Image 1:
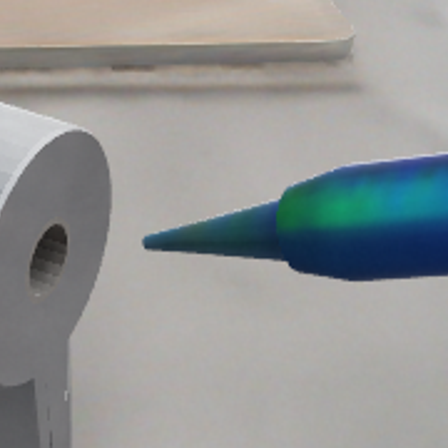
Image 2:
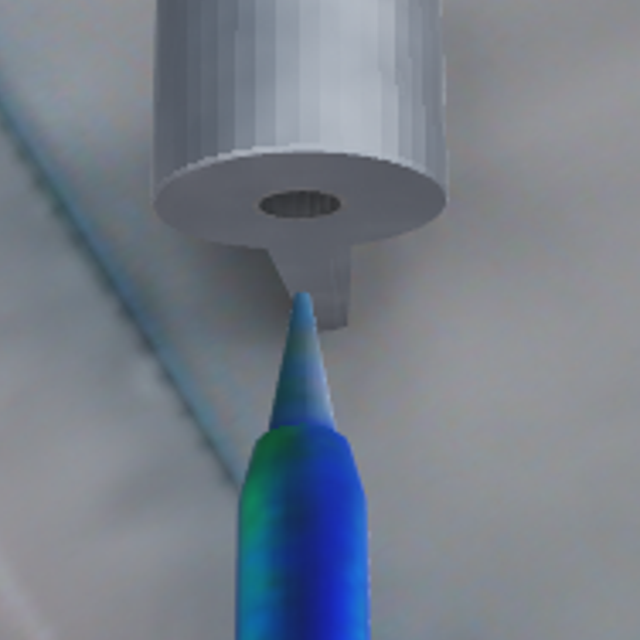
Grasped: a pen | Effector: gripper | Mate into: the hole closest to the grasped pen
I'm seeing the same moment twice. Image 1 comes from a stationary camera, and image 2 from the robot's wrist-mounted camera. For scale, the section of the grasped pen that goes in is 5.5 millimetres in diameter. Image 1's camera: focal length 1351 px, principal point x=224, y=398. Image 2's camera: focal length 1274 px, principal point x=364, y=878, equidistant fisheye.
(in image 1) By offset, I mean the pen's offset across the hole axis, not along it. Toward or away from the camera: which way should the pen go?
Away from the camera
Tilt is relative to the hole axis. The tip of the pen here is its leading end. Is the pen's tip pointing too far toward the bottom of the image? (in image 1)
Yes
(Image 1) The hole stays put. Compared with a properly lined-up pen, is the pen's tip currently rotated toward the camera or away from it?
The tip is rotated 16° away from the camera.
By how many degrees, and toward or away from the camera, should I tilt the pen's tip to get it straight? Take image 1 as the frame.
16 degrees, toward the camera.
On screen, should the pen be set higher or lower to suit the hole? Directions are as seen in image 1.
lower
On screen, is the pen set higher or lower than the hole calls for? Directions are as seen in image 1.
higher
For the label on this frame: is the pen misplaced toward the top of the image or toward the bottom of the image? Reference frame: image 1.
Top
